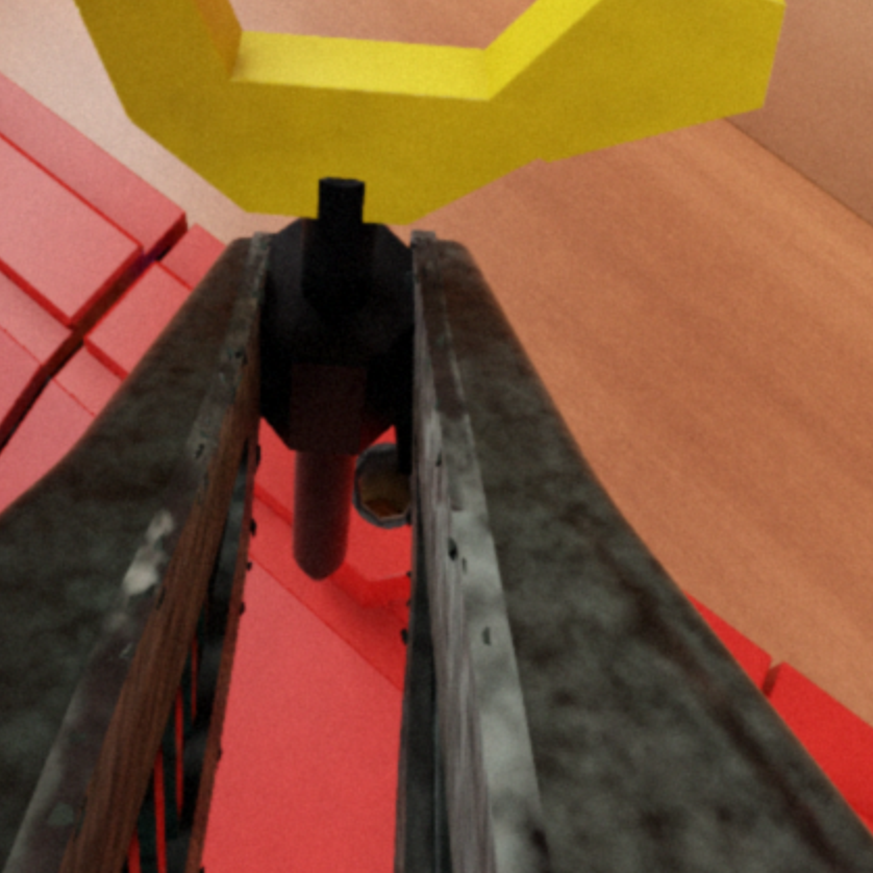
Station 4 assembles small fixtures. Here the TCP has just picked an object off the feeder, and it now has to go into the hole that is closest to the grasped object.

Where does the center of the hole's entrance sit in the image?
[387, 484]

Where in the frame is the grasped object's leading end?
[318, 570]

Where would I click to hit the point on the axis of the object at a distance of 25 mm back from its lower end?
[325, 458]

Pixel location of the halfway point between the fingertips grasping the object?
[335, 300]

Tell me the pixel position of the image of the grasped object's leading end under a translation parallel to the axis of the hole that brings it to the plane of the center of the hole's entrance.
[315, 619]

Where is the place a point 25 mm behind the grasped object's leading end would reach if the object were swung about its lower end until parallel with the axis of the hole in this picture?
[322, 504]

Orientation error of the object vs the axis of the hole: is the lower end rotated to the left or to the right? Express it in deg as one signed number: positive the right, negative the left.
0

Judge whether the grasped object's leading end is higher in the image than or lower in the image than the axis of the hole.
Lower

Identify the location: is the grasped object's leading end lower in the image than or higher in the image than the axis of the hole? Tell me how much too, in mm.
16 mm lower

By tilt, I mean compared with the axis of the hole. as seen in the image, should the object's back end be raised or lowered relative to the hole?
it should be lowered.

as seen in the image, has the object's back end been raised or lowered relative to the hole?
it's been raised.
